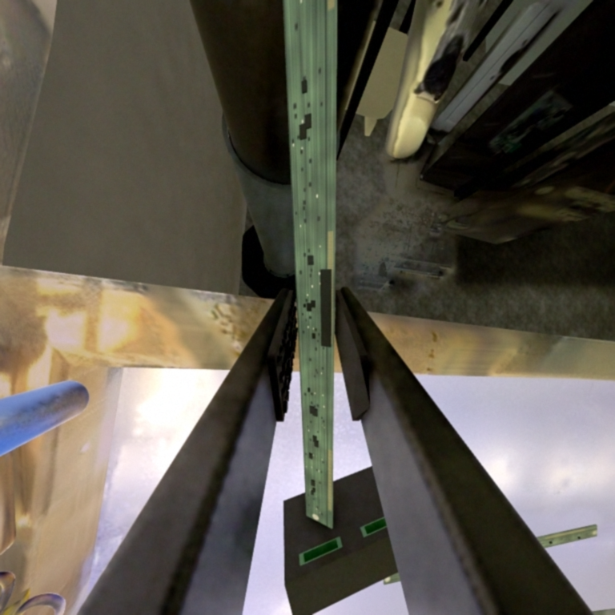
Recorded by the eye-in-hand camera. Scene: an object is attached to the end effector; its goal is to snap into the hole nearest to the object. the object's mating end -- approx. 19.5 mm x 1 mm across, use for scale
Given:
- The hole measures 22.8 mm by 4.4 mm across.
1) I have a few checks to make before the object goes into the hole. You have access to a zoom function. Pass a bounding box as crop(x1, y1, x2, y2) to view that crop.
crop(240, 410, 430, 600)
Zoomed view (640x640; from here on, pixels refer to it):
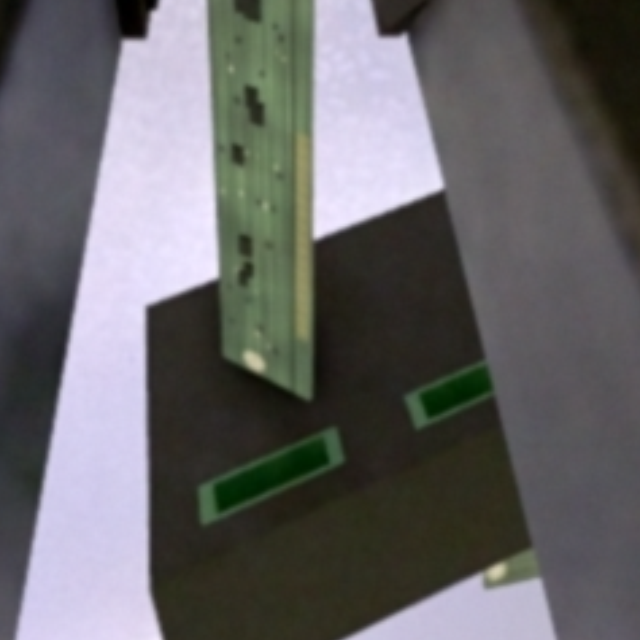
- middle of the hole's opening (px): (271, 474)
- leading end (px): (266, 374)
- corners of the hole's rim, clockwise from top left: (212, 484), (323, 435), (330, 463), (215, 516)
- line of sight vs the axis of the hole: 36°
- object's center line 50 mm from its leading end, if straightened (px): (210, 152)
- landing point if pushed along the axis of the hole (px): (270, 391)

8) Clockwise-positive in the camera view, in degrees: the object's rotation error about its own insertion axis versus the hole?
32°

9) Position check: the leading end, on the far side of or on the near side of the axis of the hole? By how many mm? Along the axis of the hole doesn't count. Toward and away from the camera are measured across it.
far side, 12 mm

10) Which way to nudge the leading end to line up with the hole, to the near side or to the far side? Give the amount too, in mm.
near side, 12 mm

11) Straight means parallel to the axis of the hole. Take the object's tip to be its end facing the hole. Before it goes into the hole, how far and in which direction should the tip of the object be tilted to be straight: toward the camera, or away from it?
15° toward the camera

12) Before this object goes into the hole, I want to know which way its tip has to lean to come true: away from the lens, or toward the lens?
Toward the lens
